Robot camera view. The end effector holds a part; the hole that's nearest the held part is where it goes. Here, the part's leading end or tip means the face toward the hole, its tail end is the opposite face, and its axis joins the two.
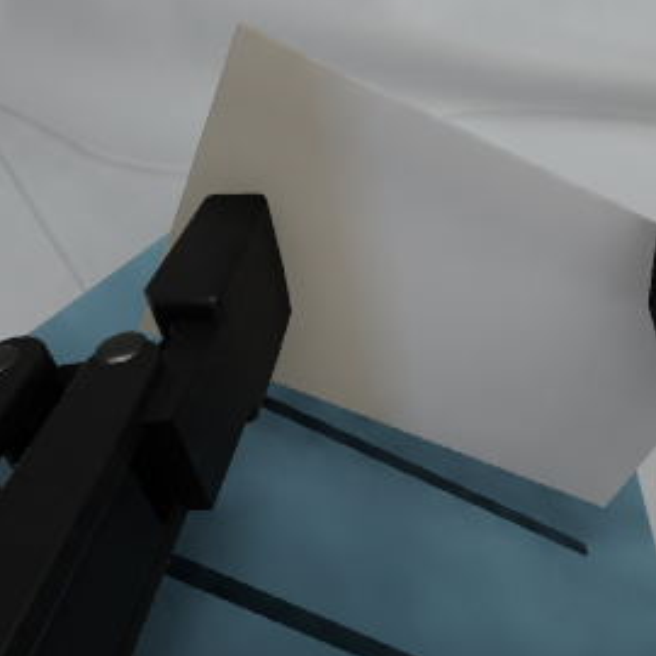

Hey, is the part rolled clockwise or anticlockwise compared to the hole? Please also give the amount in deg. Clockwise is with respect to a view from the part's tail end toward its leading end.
Anticlockwise, 5 degrees

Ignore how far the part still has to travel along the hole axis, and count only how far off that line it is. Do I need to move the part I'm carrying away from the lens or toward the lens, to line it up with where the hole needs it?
I need to move it away from the lens.

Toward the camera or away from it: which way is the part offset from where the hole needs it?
Toward

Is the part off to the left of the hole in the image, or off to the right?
It's off to the left.

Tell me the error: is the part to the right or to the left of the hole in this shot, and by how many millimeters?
To the left, 2.1 millimeters

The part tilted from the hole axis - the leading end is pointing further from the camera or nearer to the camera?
Further

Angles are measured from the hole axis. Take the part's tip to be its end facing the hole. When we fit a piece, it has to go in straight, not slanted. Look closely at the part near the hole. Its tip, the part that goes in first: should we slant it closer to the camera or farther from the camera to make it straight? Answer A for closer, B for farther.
A
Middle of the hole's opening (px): (384, 456)
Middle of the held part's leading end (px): (387, 423)
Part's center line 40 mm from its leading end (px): (518, 199)
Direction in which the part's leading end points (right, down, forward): [-0.44, 0.80, 0.41]
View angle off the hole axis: 50 degrees
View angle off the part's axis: 49 degrees
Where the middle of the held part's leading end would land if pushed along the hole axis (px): (358, 473)
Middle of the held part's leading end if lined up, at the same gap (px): (412, 408)
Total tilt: 4 degrees
